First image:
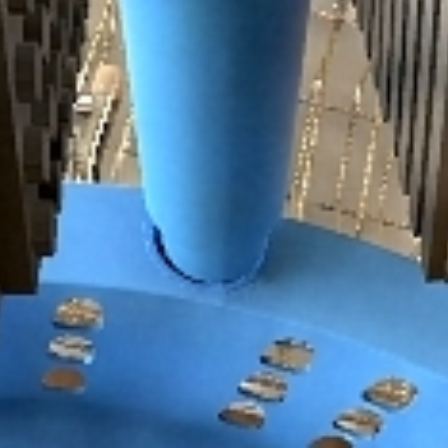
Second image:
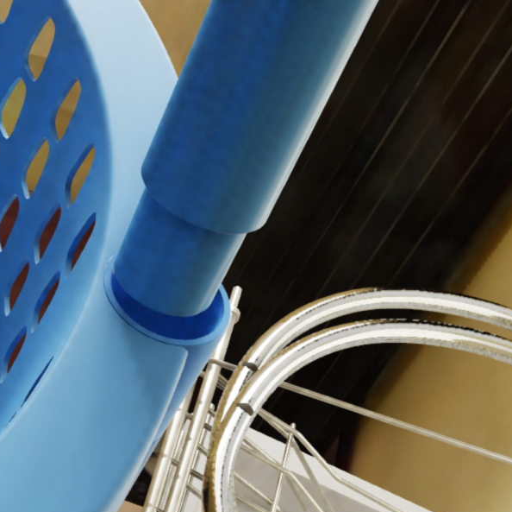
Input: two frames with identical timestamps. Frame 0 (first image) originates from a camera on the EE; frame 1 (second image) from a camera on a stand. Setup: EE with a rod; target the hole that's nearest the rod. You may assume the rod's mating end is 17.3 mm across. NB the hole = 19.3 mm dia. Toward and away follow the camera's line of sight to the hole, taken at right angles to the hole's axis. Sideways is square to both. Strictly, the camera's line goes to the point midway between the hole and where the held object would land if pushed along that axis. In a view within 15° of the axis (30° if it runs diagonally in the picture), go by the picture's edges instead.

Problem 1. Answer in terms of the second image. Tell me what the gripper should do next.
Tilt the rod's upper end 10 degrees closer to the camera, pivoting on its lower end. Move the rod 2 mm right and 1 mm farther from the camera. Then push it straight in.
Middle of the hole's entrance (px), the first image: [211, 229]
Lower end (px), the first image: [215, 235]
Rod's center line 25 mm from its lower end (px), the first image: [215, 171]
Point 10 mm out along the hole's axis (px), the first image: [222, 207]
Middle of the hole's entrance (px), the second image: [167, 293]
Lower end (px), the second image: [161, 283]
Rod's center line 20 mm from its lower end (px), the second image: [208, 184]
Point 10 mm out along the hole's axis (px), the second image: [189, 251]
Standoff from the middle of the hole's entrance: 2 mm
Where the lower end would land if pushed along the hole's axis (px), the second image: [157, 291]
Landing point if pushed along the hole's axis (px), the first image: [213, 239]

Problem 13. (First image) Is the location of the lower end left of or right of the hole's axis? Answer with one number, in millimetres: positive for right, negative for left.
1

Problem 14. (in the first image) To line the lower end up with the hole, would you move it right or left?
Left
